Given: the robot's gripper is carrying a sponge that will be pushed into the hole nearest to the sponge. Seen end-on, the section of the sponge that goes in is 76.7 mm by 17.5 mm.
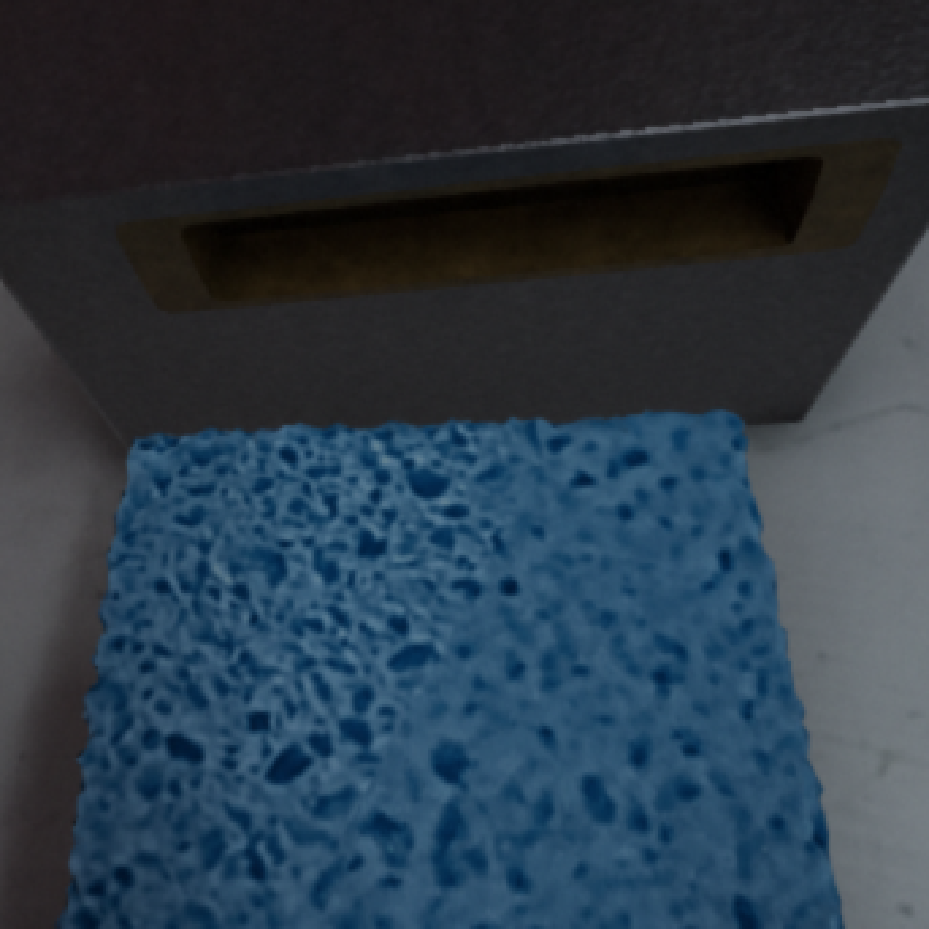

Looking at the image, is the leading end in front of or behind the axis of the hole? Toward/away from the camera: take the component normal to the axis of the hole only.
behind
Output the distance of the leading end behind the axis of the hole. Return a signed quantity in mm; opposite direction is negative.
+12
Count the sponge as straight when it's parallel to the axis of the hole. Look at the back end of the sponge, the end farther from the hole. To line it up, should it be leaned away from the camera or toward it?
Away
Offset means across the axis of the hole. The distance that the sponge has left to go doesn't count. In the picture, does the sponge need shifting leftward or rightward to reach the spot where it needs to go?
It needs shifting rightward.
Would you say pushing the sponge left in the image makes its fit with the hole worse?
Yes
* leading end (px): (426, 443)
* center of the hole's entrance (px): (491, 235)
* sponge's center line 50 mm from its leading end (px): (440, 854)
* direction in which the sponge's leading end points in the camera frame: [0.03, -0.86, 0.51]
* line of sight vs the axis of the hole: 55 degrees
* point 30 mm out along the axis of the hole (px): (516, 449)
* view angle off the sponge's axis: 61 degrees
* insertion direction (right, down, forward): [-0.02, -0.90, 0.44]
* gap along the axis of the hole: 23 mm
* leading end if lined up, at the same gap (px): (509, 394)
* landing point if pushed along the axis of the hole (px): (414, 294)
